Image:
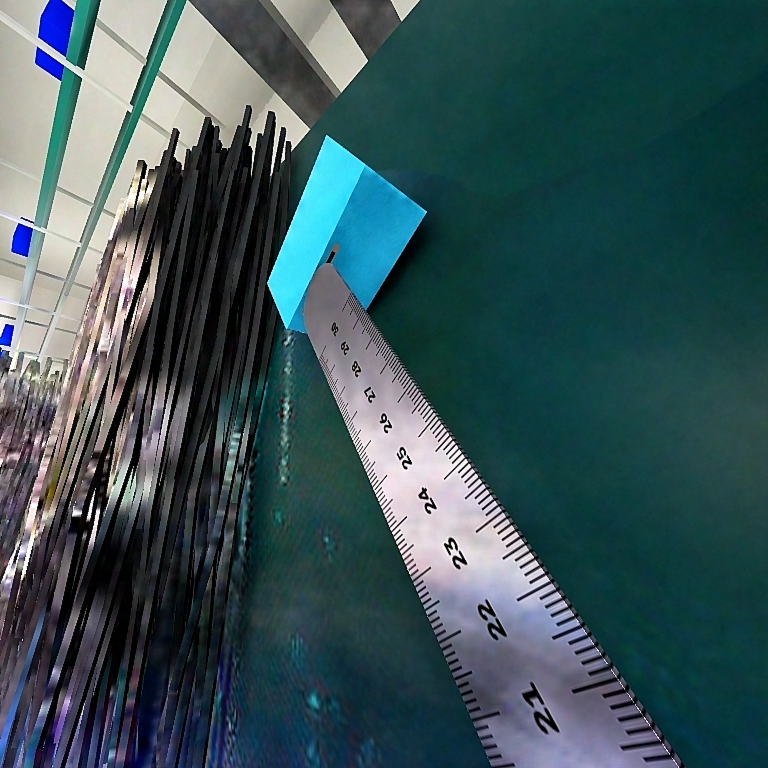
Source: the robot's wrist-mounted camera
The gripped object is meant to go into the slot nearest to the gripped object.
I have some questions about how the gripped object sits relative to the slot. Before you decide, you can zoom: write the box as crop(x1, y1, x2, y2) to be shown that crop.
crop(140, 170, 430, 460)
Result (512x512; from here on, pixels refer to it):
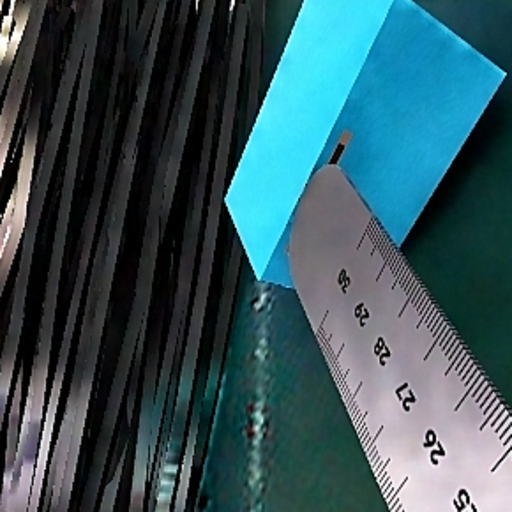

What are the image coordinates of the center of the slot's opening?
(316, 196)

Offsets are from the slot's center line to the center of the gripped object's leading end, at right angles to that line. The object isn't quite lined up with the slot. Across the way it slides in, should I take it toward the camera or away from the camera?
away

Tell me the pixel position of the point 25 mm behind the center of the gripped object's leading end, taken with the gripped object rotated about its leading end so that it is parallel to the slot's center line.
(339, 268)

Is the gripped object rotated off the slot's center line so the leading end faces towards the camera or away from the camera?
Away

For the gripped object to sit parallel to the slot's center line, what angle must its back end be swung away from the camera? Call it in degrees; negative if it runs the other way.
5

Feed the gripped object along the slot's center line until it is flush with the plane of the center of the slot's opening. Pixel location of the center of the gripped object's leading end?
(290, 181)

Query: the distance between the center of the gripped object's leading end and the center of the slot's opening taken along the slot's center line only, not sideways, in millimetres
8.1

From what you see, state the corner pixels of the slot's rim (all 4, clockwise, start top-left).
(338, 143), (345, 146), (296, 243), (290, 242)

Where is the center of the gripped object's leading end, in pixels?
(301, 200)

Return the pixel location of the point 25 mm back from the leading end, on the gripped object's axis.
(333, 261)

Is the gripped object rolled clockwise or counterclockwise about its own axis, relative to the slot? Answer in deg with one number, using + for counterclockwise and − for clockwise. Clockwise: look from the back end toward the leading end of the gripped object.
3

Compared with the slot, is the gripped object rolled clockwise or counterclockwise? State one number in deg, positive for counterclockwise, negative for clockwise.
3

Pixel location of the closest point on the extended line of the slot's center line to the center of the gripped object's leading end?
(327, 214)

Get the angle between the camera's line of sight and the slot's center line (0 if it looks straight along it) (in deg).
34
